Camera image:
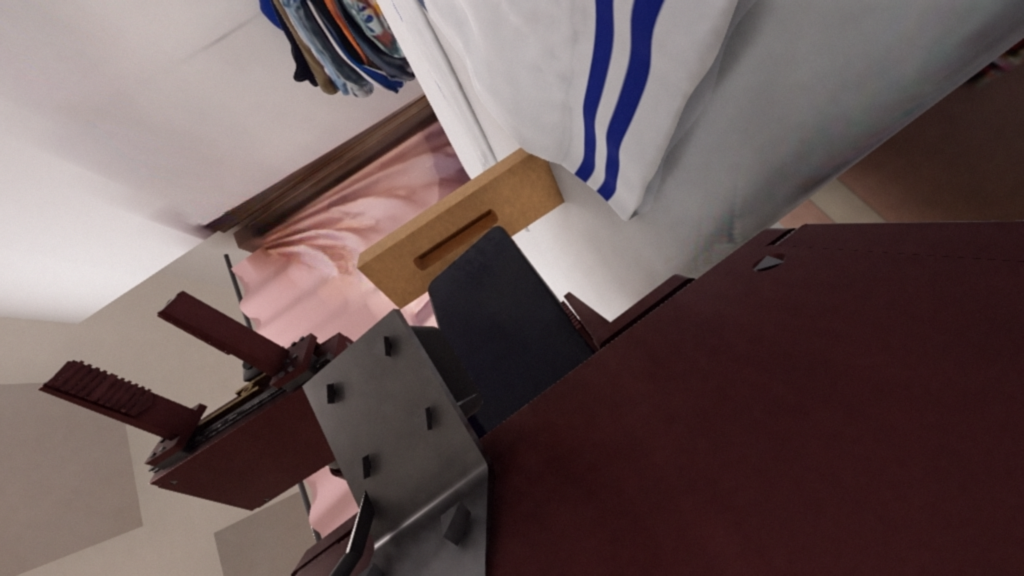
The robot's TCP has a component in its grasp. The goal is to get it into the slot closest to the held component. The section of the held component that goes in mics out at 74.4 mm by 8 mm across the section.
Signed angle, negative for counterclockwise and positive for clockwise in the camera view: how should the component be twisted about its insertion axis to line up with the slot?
10°
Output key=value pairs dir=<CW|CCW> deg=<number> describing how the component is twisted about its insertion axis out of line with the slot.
dir=CCW deg=10
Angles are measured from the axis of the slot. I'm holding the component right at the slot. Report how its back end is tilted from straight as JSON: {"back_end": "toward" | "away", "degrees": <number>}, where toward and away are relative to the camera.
{"back_end": "away", "degrees": 9}
